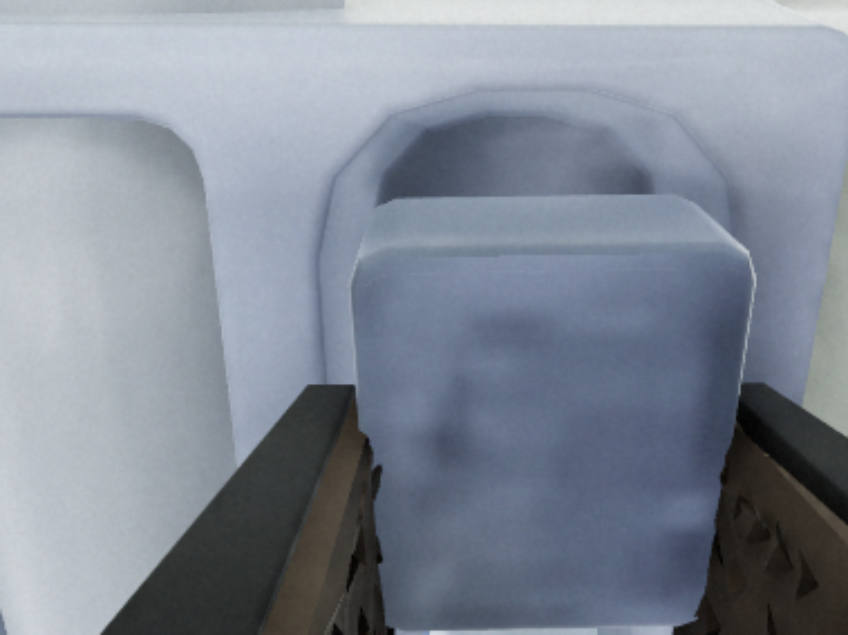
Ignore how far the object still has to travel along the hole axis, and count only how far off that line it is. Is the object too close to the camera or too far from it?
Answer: Too far
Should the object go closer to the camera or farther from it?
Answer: Closer
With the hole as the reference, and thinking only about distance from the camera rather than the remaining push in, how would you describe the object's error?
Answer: Further from the camera than the target
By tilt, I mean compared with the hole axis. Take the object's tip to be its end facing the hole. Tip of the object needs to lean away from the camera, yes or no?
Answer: Yes
